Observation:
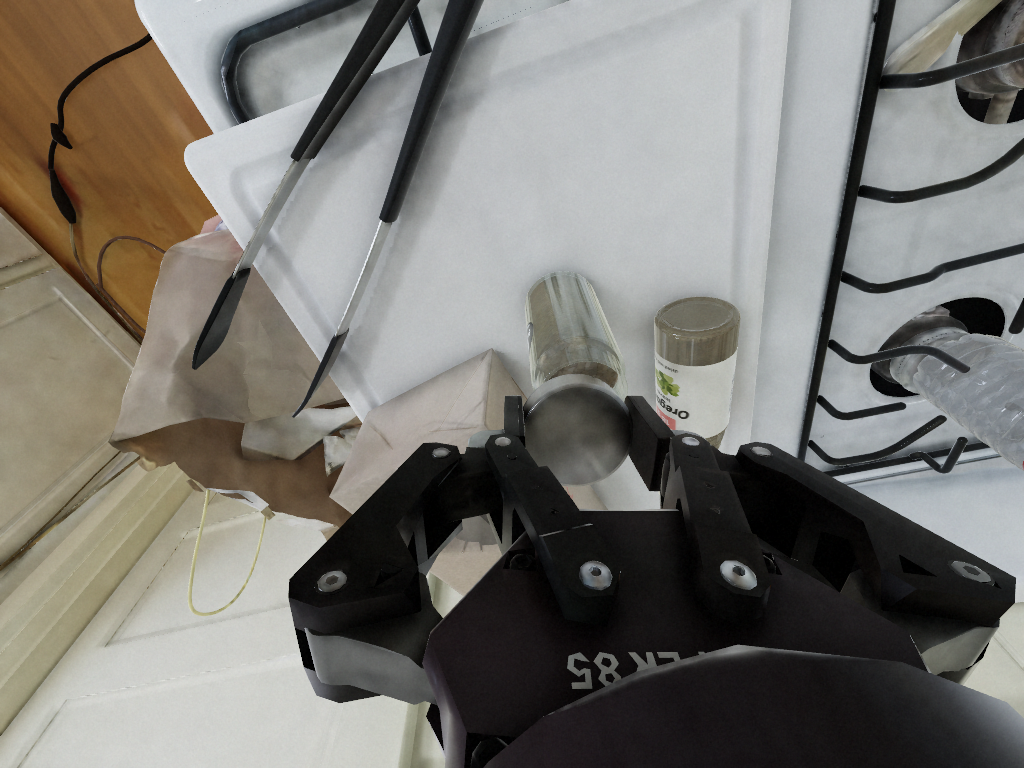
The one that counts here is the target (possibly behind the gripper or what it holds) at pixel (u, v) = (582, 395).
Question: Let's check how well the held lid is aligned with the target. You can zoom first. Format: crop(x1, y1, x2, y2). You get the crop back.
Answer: crop(480, 290, 670, 480)
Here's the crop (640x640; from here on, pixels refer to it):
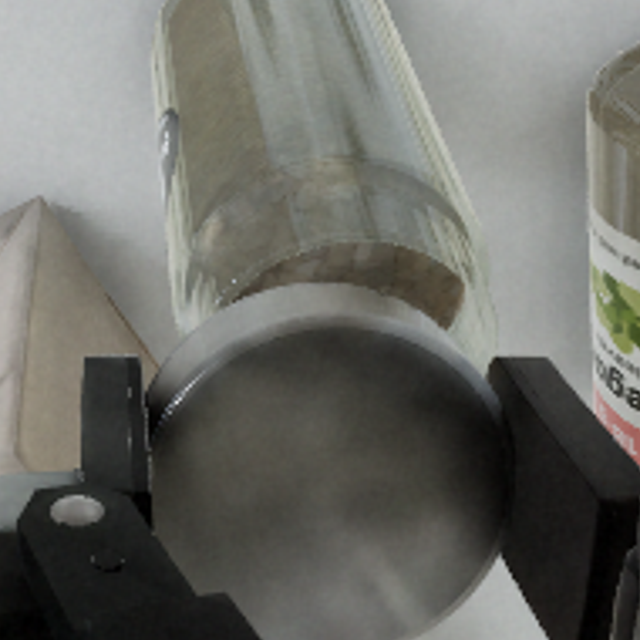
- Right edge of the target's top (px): [499, 324]
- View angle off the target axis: 40 degrees
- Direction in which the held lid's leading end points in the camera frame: [-0.03, -0.29, 0.96]
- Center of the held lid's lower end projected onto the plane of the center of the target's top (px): [299, 394]
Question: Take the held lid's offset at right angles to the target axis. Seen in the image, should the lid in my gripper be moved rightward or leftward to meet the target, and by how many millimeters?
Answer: Rightward, 7.0 mm
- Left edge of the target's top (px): [197, 388]
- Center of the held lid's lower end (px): [311, 454]
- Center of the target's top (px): [346, 356]
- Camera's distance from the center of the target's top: 17.9 cm
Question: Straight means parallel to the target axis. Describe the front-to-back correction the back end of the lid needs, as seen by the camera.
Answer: Leaning away from the camera
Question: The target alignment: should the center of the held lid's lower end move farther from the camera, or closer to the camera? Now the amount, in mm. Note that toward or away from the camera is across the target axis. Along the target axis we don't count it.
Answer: Closer, 4.6 mm
